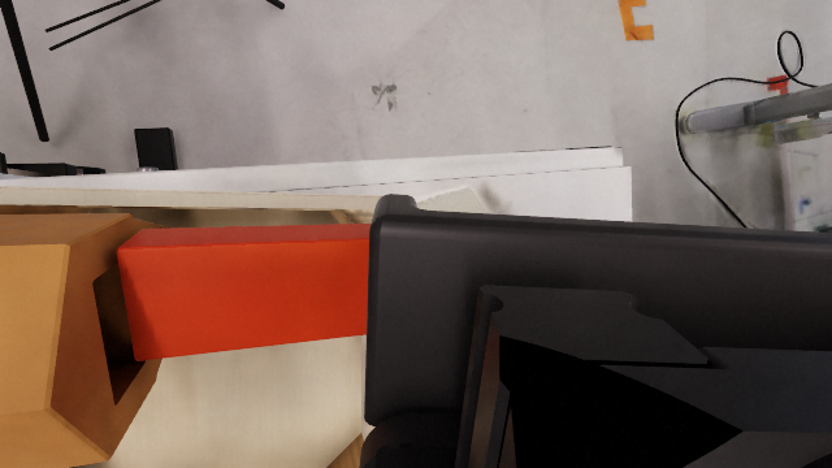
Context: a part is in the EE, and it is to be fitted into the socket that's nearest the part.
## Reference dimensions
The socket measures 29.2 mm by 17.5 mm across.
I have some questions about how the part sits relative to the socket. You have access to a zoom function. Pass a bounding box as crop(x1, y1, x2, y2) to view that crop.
crop(20, 68, 420, 468)
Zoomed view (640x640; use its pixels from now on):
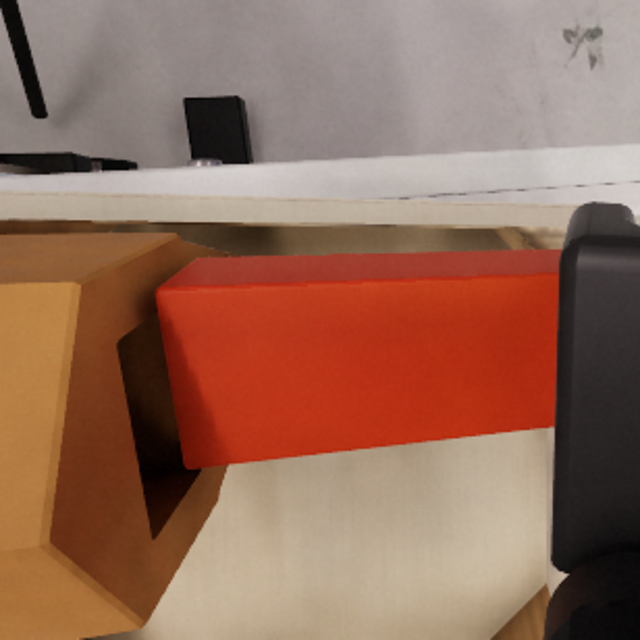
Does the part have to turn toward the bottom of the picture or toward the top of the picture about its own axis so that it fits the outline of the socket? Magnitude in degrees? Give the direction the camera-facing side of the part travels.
2° up
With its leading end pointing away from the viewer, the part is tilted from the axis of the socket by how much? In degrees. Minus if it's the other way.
-2
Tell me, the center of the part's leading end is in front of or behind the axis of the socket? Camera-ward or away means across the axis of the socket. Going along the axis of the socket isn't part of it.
behind
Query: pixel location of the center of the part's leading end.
(189, 360)
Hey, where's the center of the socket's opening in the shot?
(164, 414)
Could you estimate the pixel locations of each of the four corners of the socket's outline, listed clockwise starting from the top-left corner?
(115, 341), (175, 298), (201, 470), (152, 543)
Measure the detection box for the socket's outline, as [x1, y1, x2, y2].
[115, 298, 201, 543]
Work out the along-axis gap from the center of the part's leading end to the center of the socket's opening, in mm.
2
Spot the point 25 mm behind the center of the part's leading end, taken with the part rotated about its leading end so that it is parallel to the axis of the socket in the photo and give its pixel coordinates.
(371, 348)
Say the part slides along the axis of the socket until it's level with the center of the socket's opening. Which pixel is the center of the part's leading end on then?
(170, 361)
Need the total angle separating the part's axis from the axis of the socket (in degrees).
2
